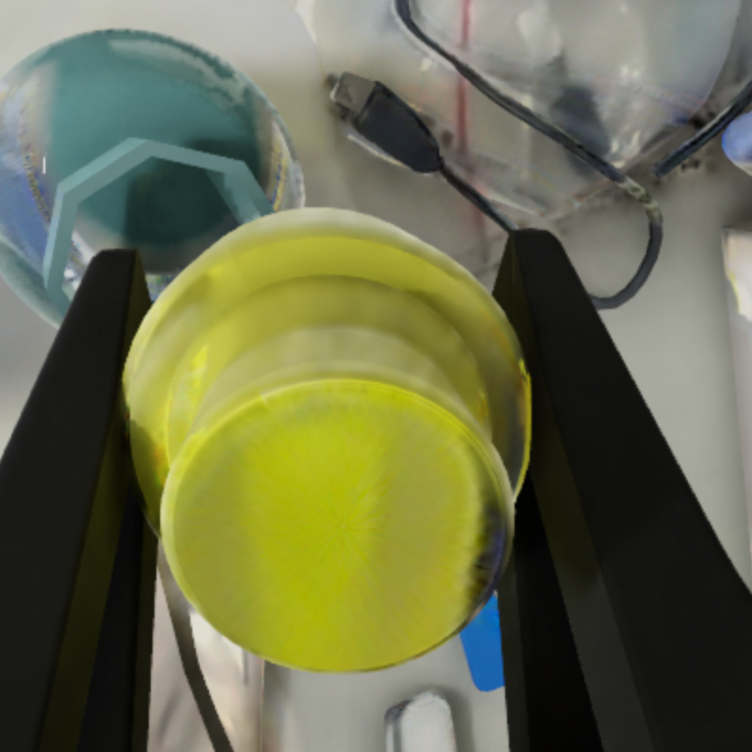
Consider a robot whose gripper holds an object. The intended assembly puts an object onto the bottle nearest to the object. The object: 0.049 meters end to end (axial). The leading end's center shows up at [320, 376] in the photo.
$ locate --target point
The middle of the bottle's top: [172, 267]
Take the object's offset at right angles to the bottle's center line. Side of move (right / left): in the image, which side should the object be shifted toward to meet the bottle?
Left
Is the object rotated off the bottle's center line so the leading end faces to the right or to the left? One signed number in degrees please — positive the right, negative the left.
12.1
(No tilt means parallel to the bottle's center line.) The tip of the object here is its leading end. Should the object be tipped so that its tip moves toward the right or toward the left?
Its tip should move toward the left.
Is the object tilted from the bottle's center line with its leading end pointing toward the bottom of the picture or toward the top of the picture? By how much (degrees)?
Down, 2.6°
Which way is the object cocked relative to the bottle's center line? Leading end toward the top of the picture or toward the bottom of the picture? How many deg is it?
Down, 2.6°
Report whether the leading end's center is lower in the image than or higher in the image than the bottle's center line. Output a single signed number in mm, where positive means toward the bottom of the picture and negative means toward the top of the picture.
8.2
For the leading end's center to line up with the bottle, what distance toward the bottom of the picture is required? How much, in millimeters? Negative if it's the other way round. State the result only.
-8.2
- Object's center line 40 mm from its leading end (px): [334, 490]
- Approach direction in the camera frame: [-0.24, -0.20, 0.95]
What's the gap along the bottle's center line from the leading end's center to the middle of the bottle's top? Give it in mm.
Hard to tell from nearly end-on: about 6 to 19 mm. A side view would settle it.
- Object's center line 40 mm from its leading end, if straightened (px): [484, 516]
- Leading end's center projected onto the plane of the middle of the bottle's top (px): [287, 348]
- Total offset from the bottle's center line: 13.7 mm
